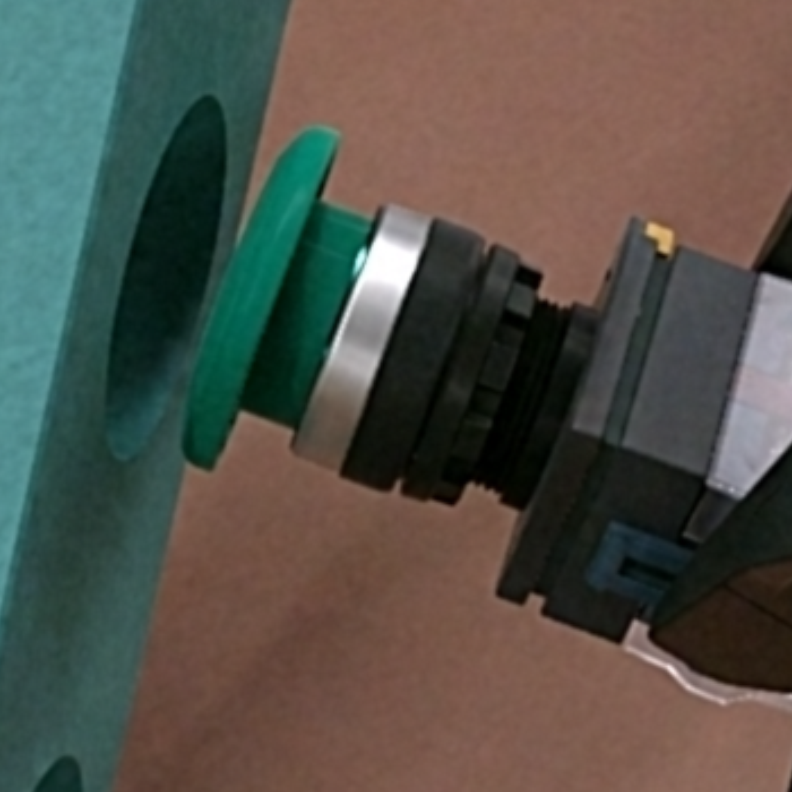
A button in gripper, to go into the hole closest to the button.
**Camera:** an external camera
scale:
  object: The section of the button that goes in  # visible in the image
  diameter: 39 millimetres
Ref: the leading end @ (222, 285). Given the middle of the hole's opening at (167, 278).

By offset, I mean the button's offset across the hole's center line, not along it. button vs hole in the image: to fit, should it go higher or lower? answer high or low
low

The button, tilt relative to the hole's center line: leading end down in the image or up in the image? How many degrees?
7 degrees up

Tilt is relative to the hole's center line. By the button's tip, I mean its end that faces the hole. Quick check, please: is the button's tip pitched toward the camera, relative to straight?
Yes

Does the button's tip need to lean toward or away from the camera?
It needs to lean away from the camera.
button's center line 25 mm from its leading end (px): (440, 366)
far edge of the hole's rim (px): (206, 287)
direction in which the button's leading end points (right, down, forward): [-0.94, -0.35, 0.01]
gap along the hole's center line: 6.3 mm
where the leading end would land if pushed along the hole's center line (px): (166, 271)
